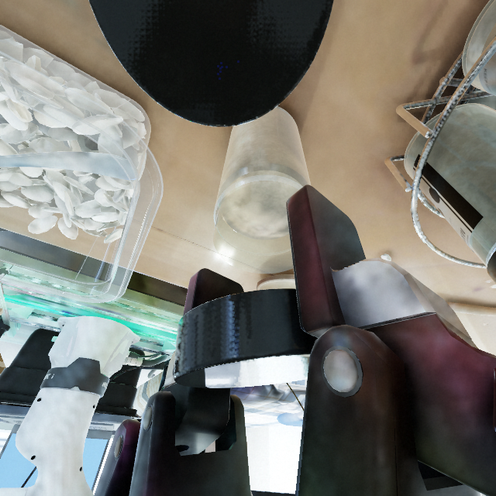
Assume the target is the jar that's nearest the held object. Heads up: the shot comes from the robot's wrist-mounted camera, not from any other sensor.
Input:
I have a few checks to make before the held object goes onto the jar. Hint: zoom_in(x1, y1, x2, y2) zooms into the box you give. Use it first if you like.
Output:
zoom_in(120, 110, 400, 390)
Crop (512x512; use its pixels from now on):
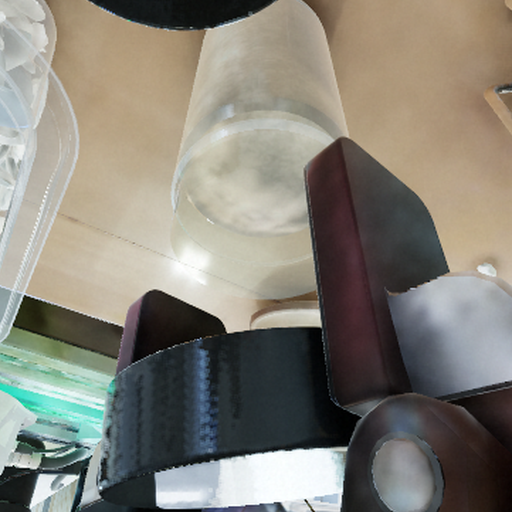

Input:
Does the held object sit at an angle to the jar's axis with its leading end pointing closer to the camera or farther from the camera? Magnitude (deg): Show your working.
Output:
Leading end at (258, 392)
10 mm back along its center line: (267, 465)
If it were straight, that would be at (258, 463)
The difference has a component of 2.7 px farther from the camera
At about 2.3 px/mm, that's 2.7 / 2.3 = 1.2 mm
Its rear end leans asin(1.2 / 10) = 7° that way, so its leading end points closer to the camera
Answer: Closer, 7 deg

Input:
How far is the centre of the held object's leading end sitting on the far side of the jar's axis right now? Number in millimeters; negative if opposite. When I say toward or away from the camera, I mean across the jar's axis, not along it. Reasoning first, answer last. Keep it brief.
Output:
Leading end at (258, 392), jar at (264, 245)
Gap along the axis ≈ 33.3 mm
Pushed straight on, it lands at (259, 234)
Its miss has a component of 10.4 px closer to the camera
Scale that way ≈ 3.4 px/mm
Offset = 10.4 / 3.4 = 3.1 mm
Answer: -3.1

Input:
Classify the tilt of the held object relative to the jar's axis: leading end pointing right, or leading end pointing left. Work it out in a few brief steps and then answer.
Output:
Leading end at (258, 392)
10 mm back along its center line: (267, 465)
If it were straight, that would be at (258, 463)
The difference has a component of 9.2 px right
At about 7.38 px/mm, that's 9.2 / 7.38 = 1.2 mm
Its rear end leans asin(1.2 / 10) = 7° that way, so its leading end points left
Answer: Left
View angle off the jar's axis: 47 deg
